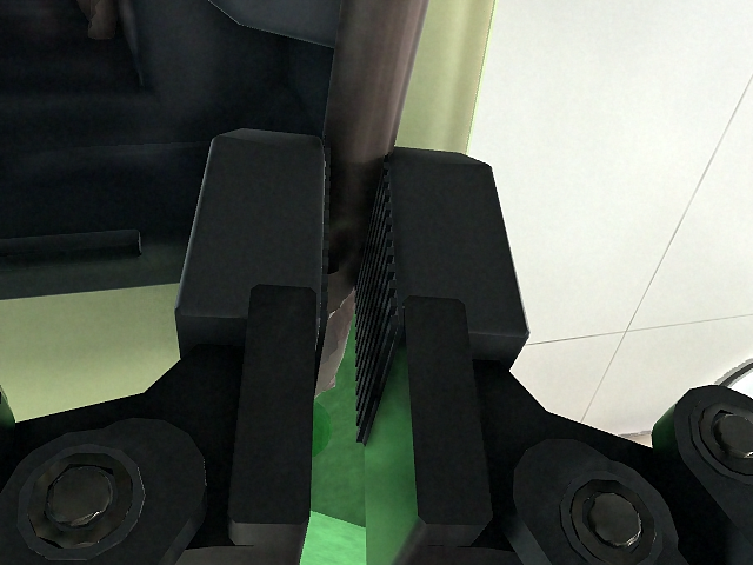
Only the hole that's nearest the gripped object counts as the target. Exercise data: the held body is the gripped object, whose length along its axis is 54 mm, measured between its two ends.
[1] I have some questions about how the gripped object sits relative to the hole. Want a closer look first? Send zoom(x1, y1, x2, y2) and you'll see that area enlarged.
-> zoom(70, 150, 450, 530)
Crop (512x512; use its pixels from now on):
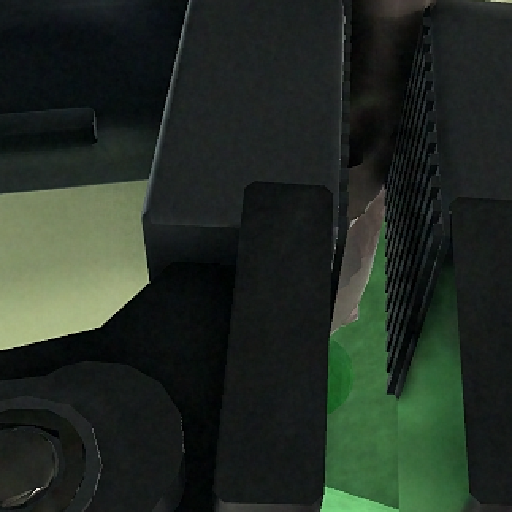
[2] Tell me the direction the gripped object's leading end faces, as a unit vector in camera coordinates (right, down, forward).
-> [-0.17, 0.63, 0.76]
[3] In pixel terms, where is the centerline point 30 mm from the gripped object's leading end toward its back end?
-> (370, 86)
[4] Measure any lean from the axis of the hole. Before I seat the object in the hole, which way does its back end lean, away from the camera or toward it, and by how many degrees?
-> Toward the camera, by 5 degrees.
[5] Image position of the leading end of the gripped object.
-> (325, 325)
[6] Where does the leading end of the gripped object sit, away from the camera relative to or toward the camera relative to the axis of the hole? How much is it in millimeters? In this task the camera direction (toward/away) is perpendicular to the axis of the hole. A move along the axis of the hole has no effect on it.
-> toward, 2.3 mm
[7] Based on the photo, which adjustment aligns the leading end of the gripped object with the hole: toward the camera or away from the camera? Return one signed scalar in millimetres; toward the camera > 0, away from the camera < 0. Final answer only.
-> -2.3
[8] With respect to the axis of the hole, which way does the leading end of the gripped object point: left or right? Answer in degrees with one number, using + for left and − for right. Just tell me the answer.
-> 4
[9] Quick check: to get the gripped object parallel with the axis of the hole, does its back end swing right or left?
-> left
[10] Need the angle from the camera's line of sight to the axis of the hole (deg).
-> 33°
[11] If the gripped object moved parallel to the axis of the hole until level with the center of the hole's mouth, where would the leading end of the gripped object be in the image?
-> (321, 395)
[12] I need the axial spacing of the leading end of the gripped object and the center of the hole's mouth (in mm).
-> 11.5 mm
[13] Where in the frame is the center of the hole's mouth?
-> (300, 375)
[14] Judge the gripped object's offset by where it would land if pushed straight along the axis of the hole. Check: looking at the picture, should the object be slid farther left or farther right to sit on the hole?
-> Farther left
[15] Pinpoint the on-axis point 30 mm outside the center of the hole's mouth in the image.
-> (306, 156)
